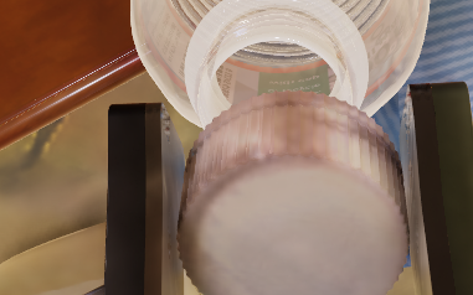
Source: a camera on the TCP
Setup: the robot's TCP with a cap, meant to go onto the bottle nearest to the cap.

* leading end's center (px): (292, 181)
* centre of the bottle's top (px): (274, 105)
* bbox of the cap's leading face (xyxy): [184, 88, 402, 263]
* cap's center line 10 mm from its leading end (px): (292, 225)
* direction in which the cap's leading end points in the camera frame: [0.06, -0.53, 0.85]
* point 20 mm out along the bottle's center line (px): (272, 159)
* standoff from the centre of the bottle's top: 21.3 mm
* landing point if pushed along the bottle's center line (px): (292, 121)
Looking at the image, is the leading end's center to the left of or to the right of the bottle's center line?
right
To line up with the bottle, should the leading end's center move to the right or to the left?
left
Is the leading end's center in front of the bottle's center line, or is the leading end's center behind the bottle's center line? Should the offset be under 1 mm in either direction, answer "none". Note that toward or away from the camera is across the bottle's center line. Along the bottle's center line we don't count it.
behind
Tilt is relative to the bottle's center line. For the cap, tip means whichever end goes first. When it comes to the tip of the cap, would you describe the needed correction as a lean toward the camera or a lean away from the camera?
Away
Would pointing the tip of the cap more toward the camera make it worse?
Yes
